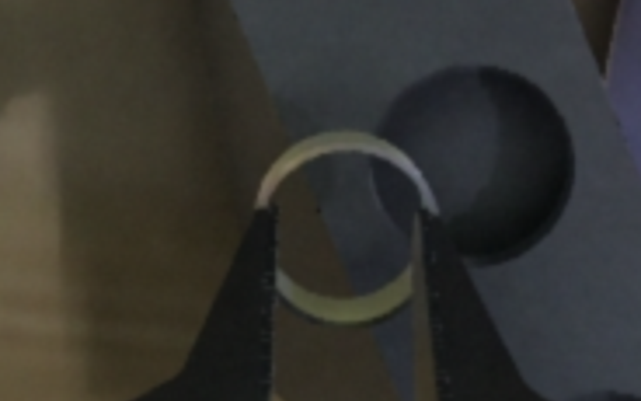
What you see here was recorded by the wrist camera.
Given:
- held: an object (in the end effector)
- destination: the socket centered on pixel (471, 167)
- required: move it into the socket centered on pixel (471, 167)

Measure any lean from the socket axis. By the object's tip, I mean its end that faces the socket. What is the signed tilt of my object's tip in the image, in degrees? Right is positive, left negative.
-5°

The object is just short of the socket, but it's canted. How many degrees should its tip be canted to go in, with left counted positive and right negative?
-5°

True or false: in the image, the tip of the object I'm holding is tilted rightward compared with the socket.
False

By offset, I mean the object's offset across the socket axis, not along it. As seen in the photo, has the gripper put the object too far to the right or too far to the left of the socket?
It has put it too far to the left.

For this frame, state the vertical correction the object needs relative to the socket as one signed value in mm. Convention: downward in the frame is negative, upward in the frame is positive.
+4.5 mm

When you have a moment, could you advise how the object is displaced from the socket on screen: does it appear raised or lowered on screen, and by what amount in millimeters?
Lowered, 4.5 mm

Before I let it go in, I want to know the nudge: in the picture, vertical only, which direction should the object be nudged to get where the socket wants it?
Up
